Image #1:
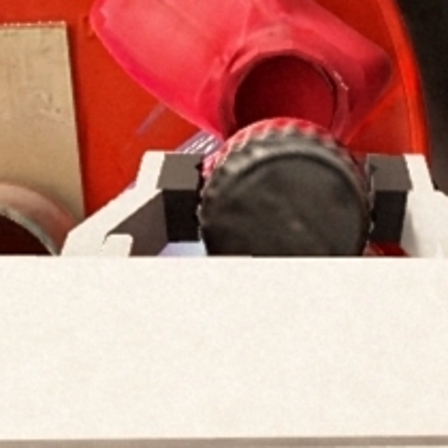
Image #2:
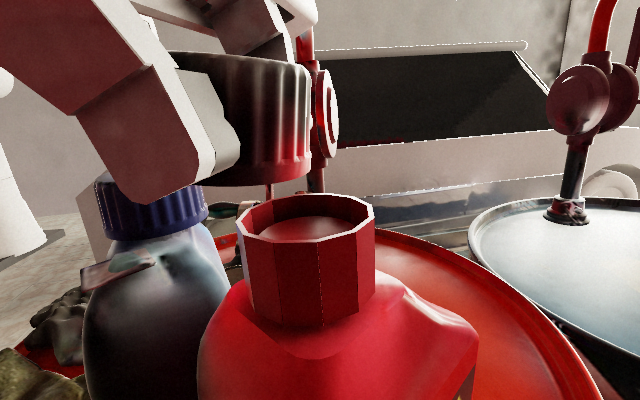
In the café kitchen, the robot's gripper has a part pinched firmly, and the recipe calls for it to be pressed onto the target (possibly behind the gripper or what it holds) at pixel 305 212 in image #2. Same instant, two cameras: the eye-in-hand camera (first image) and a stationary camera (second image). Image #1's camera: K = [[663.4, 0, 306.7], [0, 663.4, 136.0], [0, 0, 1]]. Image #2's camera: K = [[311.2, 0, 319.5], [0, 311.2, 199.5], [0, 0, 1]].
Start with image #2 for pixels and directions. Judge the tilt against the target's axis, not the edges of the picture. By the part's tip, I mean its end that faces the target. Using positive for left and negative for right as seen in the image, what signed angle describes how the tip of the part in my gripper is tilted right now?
7.3°

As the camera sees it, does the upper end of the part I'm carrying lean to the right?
Yes

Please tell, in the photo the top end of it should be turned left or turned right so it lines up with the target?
left

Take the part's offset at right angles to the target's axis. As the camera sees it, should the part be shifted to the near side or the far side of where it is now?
the near side

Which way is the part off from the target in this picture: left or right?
left

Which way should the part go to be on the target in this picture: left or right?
right

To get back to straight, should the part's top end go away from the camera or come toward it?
Away
